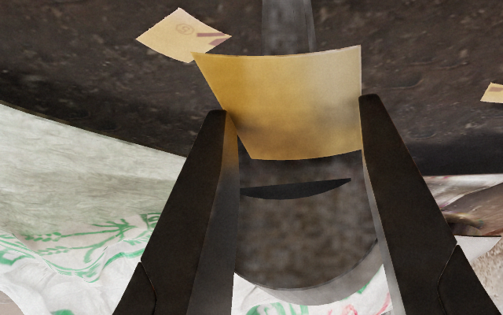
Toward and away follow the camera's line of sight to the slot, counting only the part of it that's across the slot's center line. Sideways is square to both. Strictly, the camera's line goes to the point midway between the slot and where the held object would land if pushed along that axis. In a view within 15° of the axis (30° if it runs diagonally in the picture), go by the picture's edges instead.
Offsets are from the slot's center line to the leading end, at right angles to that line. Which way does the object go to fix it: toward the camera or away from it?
Toward the camera, 4.0 mm.

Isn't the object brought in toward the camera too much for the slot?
No

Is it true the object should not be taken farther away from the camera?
Yes

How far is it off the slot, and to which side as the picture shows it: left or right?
7.5 mm to the right
